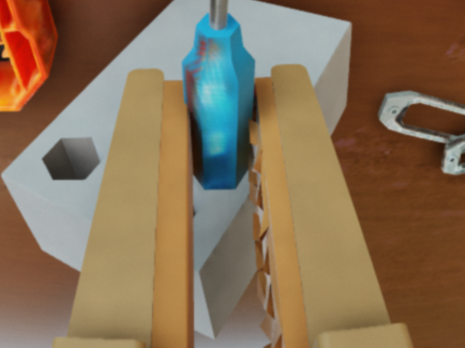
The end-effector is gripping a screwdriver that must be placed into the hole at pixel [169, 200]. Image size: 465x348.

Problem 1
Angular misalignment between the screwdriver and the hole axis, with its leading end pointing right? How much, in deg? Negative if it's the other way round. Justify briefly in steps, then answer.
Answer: Leading end at (219, 171)
20 mm back along its center line: (218, 60)
If it were straight, that would be at (203, 53)
The difference has a component of 12.8 px right
At about 9.38 px/mm, that's 12.8 / 9.38 = 1.4 mm
Its tail end leans asin(1.4 / 20) = 4° that way, so its leading end points left
=> -4

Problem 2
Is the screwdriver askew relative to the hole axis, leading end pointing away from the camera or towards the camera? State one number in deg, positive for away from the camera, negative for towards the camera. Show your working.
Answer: Leading end at (219, 171)
20 mm back along its center line: (218, 60)
If it were straight, that would be at (203, 53)
The difference has a component of 8.8 px towards the camera
At about 5.96 px/mm, that's 8.8 / 5.96 = 1.5 mm
Its tail end leans asin(1.5 / 20) = 4° that way, so its leading end points away from the camera
=> 4

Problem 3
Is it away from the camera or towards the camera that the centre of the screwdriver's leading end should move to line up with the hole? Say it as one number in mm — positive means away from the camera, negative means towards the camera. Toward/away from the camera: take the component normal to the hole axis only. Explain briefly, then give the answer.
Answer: Leading end at (219, 171), hole at (169, 200)
Gap along the axis ≈ 18.4 mm
Pushed straight in, it lands at (229, 246)
Its miss has a component of 55.8 px towards the camera
Scale that way ≈ 5.06 px/mm
Offset = 55.8 / 5.06 = 11.0 mm
=> 11.0

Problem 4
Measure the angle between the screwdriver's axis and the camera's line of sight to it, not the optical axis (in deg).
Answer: 36 degrees
